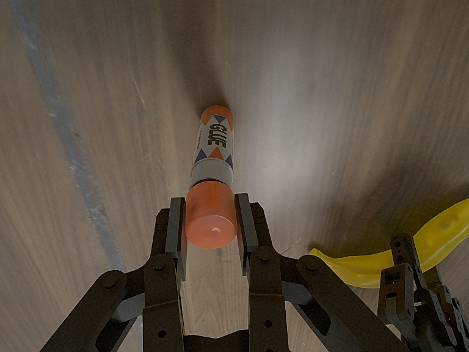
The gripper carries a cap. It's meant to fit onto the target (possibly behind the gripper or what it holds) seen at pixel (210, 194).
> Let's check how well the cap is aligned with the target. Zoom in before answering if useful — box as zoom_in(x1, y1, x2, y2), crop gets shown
zoom_in(140, 160, 240, 260)
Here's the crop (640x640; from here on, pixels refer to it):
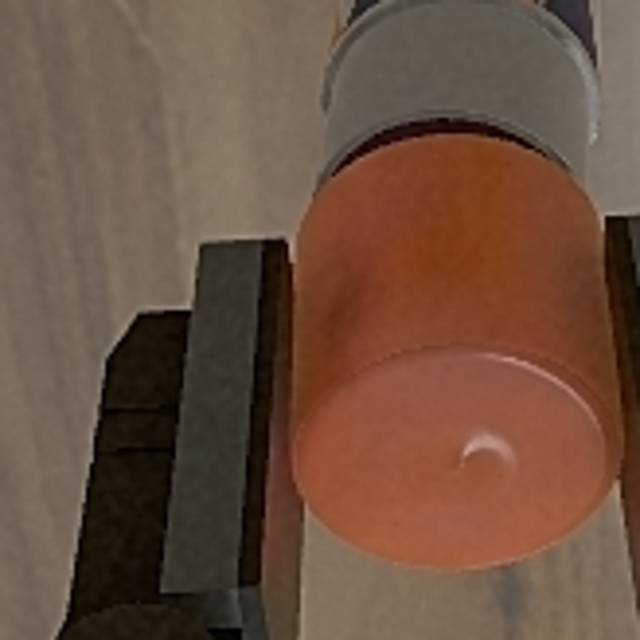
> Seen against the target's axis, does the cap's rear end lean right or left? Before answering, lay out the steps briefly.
Leading end at (450, 255)
20 mm back along its center line: (457, 420)
If it were straight, that would be at (435, 420)
The difference has a component of 22.1 px right
At about 12.51 px/mm, that's 22.1 / 12.51 = 1.8 mm
Its rear end leans asin(1.8 / 20) = 5° that way, so its leading end points left
Answer: right
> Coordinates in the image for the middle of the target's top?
(450, 222)
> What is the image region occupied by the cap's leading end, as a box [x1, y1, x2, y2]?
[294, 132, 603, 368]
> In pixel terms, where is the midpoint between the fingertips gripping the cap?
(454, 361)
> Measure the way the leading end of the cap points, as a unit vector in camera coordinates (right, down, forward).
[-0.09, -0.59, 0.80]
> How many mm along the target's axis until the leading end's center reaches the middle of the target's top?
4.1 mm
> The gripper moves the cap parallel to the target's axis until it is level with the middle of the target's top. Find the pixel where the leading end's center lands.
(453, 225)
